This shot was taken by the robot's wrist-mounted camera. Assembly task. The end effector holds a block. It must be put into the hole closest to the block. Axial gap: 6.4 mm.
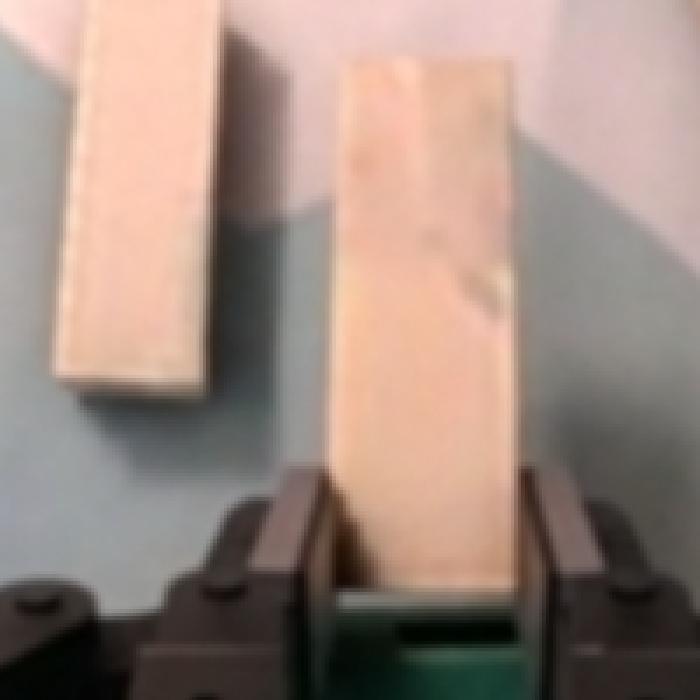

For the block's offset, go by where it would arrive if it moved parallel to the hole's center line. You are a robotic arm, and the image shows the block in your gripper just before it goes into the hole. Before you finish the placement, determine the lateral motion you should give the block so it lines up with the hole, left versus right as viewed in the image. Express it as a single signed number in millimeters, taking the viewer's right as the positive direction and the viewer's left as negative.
+9.0 mm

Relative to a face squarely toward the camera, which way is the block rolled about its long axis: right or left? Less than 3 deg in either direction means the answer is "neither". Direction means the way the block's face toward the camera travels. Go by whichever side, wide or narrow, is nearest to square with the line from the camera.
left

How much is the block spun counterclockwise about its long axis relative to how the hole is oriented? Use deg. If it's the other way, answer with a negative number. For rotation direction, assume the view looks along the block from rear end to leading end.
-13.3

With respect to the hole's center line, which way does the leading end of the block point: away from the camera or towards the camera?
towards

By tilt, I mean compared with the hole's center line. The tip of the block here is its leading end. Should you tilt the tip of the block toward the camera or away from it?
away

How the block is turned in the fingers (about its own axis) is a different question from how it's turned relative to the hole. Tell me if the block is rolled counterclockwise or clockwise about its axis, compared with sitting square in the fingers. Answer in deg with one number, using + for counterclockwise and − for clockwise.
-4.5

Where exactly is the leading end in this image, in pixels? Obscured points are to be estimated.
x=425, y=591

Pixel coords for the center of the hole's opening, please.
x=491, y=632

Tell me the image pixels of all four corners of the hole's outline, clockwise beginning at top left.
x=391, y=621, x=566, y=616, x=597, y=641, x=405, y=648

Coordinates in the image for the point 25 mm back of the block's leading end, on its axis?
x=427, y=410

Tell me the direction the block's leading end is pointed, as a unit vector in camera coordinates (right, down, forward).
[-0.01, 0.94, -0.35]

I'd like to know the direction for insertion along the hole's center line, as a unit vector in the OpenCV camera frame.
[-0.02, 0.99, -0.16]

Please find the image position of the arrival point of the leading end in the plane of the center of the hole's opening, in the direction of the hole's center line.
x=424, y=637
